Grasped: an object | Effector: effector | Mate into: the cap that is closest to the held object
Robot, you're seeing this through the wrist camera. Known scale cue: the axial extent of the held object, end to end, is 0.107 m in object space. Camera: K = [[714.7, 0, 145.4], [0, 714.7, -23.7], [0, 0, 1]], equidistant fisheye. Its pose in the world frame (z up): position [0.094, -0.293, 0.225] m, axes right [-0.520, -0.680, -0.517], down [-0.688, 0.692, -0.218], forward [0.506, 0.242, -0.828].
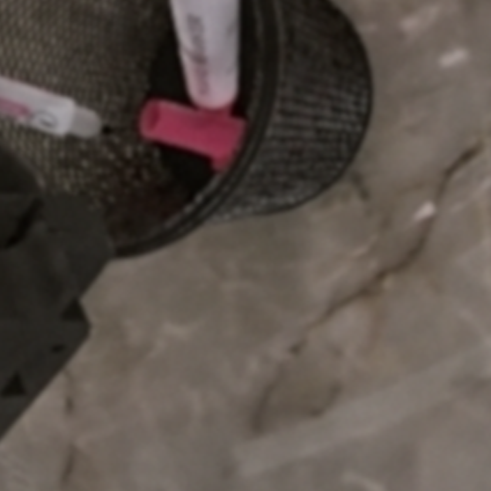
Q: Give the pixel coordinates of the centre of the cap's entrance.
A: [150, 117]

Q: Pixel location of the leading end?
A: [115, 132]

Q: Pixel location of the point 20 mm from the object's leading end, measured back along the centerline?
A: [49, 112]

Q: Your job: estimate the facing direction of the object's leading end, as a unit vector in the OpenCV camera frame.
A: [0.84, 0.35, 0.41]

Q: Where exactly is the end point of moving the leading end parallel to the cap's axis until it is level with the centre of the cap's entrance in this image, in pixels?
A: [144, 139]

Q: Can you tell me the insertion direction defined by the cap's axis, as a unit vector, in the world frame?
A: [-0.44, -0.23, -0.87]

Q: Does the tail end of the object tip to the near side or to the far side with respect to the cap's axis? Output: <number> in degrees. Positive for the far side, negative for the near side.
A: 1.6

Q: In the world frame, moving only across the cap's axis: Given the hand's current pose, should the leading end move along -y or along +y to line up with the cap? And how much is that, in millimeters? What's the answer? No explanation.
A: 5.2 mm -y

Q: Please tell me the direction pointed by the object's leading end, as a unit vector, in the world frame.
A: [-0.47, -0.23, -0.85]

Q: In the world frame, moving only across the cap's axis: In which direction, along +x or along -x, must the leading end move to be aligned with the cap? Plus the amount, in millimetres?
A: 3.9 mm +x

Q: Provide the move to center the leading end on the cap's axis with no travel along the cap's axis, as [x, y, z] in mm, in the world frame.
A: [3.9, -5.2, -0.6]

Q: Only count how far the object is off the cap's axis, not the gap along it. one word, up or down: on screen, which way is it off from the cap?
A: down

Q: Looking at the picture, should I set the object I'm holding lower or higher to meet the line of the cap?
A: higher
